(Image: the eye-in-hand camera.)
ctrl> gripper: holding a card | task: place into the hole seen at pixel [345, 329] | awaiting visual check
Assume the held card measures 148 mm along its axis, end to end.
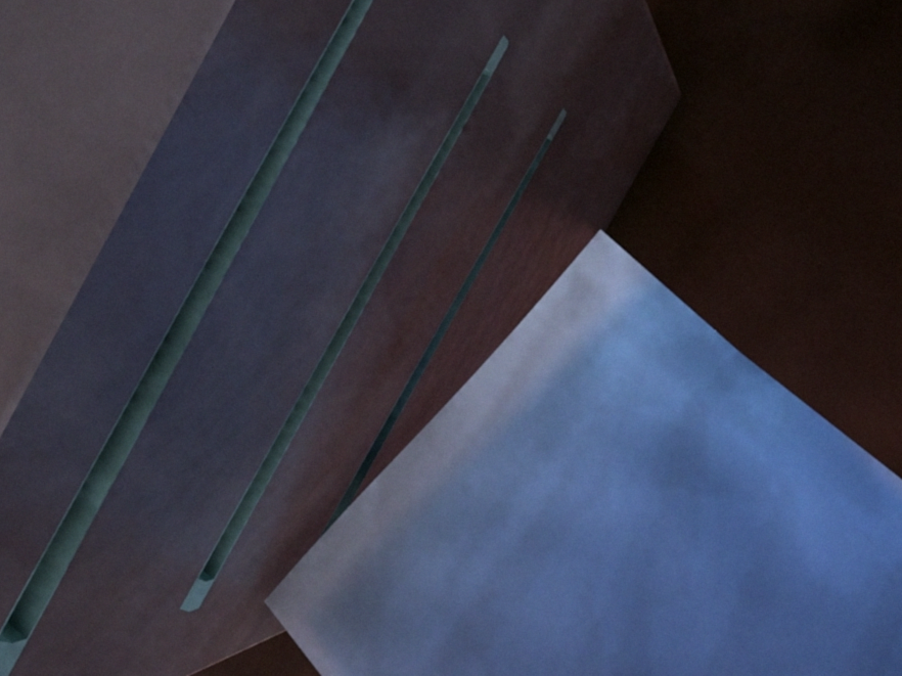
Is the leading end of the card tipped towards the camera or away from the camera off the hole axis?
away
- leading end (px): (425, 417)

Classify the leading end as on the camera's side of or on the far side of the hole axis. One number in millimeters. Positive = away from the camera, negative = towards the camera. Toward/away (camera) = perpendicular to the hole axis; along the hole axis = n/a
18.0

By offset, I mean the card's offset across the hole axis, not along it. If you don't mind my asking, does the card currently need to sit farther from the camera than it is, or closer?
closer
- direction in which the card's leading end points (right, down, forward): [-0.65, -0.67, 0.35]
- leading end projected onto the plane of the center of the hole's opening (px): (369, 382)

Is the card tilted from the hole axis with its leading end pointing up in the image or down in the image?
up

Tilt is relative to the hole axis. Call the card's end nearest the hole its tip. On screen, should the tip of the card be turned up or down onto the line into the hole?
down
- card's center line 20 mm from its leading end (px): (521, 526)
